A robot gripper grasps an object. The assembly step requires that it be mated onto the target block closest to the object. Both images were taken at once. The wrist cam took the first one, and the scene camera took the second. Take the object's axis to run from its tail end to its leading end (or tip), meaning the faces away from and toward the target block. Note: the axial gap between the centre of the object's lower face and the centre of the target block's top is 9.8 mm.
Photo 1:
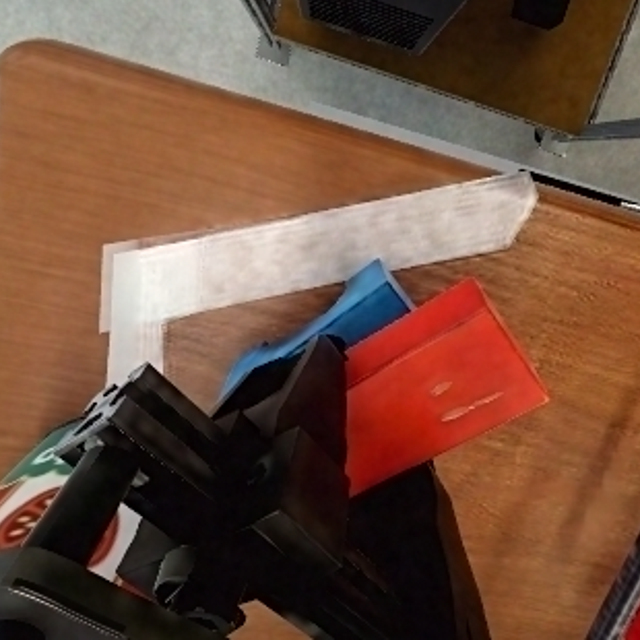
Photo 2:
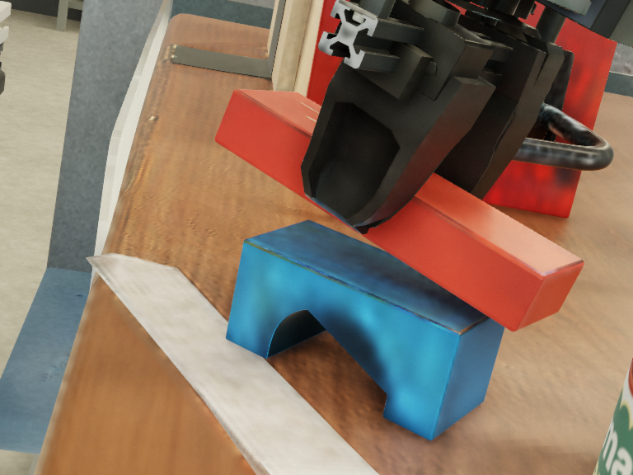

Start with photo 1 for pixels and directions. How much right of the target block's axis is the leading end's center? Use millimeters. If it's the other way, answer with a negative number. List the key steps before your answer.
Leading end at (349, 404), target block at (331, 383)
Gap along the axis ≈ 9.8 mm
Pushed straight on, it lands at (347, 384)
Its miss has a component of 16.3 px right
Scale that way ≈ 3.63 px/mm
Offset = 16.3 / 3.63 = 4.5 mm
=> +4.5
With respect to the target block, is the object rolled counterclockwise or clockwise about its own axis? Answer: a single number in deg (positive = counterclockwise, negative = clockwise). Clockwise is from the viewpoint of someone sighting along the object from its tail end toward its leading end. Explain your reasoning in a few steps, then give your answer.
Across its leading end, its midline runs from (222, 474) to (502, 318)
Matched to the target block, that would run from (223, 475) to (501, 317)
So it's rolled about 1° clockwise
=> -1
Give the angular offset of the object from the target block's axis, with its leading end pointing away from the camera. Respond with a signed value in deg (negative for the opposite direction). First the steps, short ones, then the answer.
Leading end at (349, 404)
10 mm back along its center line: (347, 434)
If it were straight, that would be at (350, 428)
The difference has a component of 6.7 px away from the camera
At about 3.73 px/mm, that's 6.7 / 3.73 = 1.8 mm
Its tail end leans asin(1.8 / 10) = 10° that way, so its leading end points toward the camera
=> -10
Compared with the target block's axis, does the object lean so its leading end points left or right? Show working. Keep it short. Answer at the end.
Leading end at (349, 404)
10 mm back along its center line: (347, 434)
If it were straight, that would be at (350, 428)
The difference has a component of 3.5 px left
At about 4.28 px/mm, that's 3.5 / 4.28 = 0.8 mm
Its tail end leans asin(0.8 / 10) = 5° that way, so its leading end points right
=> right
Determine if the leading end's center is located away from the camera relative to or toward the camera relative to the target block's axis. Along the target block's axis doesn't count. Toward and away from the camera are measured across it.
away
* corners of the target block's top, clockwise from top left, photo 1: (211, 408), (388, 279), (449, 359), (280, 477)
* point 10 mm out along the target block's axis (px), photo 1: (331, 403)
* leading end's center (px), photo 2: (380, 225)
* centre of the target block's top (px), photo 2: (376, 270)
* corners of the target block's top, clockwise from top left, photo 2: (241, 238), (308, 217), (514, 302), (461, 334)
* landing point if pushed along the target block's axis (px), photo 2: (371, 262)
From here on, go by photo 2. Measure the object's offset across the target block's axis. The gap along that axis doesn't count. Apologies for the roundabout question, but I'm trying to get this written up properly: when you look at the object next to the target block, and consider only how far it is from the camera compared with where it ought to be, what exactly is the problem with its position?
It's too far from the camera
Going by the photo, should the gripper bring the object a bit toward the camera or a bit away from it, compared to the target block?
A bit toward the camera, 4.3 mm.
